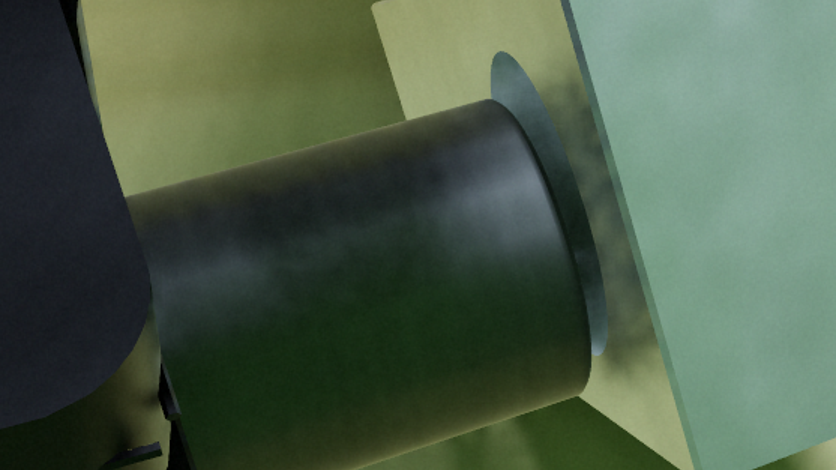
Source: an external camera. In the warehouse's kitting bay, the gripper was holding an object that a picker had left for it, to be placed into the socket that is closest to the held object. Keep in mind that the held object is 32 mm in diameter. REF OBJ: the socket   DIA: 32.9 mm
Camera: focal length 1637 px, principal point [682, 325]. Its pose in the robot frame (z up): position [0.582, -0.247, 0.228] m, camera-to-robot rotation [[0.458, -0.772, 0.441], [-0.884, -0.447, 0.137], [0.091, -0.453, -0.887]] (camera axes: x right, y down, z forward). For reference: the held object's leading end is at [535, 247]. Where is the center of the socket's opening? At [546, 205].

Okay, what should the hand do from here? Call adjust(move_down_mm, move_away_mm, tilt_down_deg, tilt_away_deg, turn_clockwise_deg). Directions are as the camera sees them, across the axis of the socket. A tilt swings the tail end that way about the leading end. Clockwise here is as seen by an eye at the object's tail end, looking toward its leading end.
adjust(-3.7, -0.3, 1, 2, 0)

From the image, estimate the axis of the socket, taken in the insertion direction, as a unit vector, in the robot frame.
[0.78, -0.63, 0.00]

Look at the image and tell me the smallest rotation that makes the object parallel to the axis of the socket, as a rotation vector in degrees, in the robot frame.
[-2, -2, 0]
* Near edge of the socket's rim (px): [579, 192]
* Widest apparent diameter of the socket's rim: 319 px
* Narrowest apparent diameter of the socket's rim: 65 px
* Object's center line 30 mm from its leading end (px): [249, 333]
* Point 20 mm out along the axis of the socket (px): [361, 265]
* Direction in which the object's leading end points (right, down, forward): [0.91, -0.30, 0.29]
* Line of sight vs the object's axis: 77°
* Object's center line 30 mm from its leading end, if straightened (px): [251, 340]
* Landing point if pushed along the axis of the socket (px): [557, 240]
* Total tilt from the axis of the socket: 2°
